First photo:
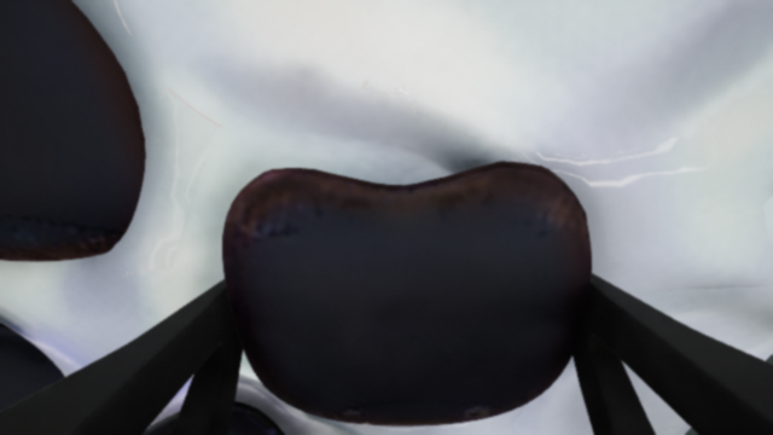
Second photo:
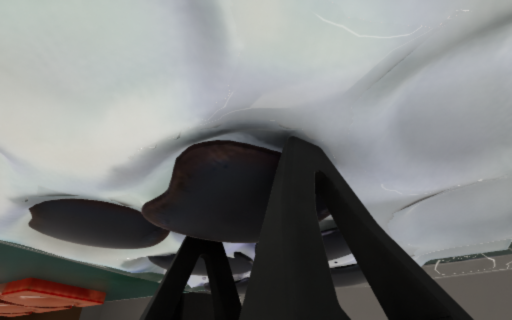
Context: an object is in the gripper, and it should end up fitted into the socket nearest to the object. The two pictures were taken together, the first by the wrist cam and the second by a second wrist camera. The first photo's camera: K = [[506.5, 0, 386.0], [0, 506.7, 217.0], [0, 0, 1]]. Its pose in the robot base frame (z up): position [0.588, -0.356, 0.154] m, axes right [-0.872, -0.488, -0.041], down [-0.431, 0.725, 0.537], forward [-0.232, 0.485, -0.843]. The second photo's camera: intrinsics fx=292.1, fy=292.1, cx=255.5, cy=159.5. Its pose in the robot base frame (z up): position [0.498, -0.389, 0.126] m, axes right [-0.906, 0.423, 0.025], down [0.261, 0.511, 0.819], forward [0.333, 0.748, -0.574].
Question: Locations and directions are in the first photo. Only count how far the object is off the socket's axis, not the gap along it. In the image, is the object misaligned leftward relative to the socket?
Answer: No
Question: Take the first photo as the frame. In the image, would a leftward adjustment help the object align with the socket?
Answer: Yes
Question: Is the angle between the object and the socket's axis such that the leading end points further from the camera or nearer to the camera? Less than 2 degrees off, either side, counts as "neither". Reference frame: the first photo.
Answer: neither
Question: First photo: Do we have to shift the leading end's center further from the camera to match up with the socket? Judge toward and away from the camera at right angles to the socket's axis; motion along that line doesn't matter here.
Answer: Yes
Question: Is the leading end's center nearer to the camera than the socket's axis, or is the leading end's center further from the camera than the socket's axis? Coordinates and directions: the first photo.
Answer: Nearer
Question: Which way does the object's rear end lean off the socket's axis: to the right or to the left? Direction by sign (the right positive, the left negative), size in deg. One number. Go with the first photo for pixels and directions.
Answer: 0.9
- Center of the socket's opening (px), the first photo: [381, 300]
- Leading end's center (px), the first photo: [403, 305]
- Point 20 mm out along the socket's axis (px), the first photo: [377, 362]
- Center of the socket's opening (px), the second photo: [249, 190]
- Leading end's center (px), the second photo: [241, 202]
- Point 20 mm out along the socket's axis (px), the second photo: [250, 231]
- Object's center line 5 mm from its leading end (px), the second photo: [241, 213]
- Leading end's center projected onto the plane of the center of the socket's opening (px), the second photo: [241, 181]
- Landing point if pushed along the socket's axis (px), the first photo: [403, 275]
